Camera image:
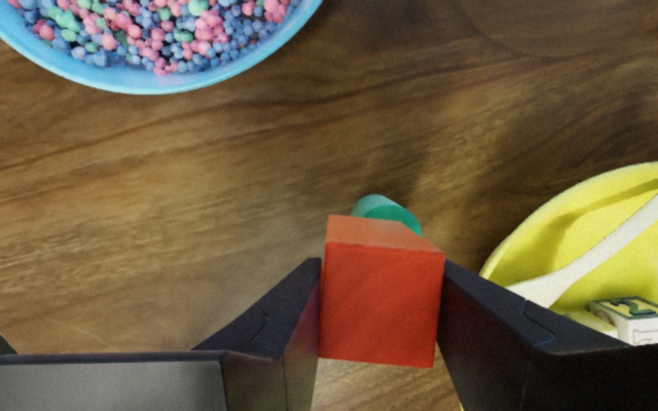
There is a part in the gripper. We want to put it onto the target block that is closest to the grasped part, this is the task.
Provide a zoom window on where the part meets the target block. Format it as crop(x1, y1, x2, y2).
crop(210, 140, 450, 380)
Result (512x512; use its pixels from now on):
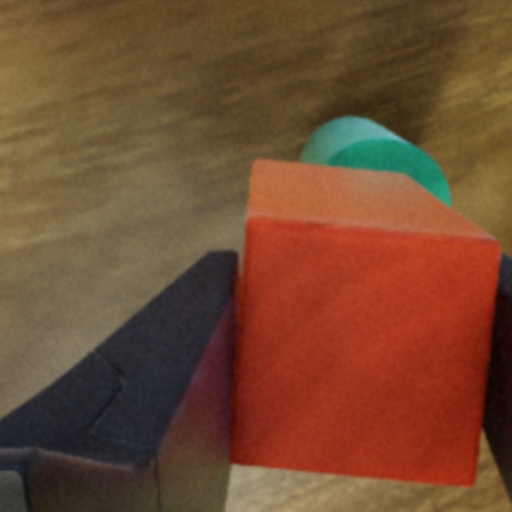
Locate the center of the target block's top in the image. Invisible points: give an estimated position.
(380, 207)
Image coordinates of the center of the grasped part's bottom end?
(323, 242)
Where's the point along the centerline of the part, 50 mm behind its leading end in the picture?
(354, 324)
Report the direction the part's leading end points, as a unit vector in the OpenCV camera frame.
[0.01, -0.08, 1.00]
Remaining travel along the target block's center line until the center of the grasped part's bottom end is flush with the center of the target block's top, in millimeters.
Can't tell exactly from nearly end-on: probably 10 to 27 mm. A look from the side would help.
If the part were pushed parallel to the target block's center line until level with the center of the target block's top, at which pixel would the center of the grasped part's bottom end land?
(318, 229)
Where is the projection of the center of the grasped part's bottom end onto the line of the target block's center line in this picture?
(391, 219)
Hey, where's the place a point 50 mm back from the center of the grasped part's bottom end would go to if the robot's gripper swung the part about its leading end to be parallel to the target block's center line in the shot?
(356, 327)
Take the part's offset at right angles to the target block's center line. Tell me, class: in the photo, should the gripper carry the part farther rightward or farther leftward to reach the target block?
It should carry it farther rightward.
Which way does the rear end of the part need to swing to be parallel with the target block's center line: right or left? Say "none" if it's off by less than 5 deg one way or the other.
none
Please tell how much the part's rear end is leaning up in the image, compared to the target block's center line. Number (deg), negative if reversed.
0
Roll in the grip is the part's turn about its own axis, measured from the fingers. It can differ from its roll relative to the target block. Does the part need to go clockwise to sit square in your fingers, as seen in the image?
No
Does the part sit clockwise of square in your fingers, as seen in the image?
Yes
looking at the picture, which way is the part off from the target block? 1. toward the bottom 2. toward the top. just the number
1
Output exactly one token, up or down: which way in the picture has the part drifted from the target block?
down
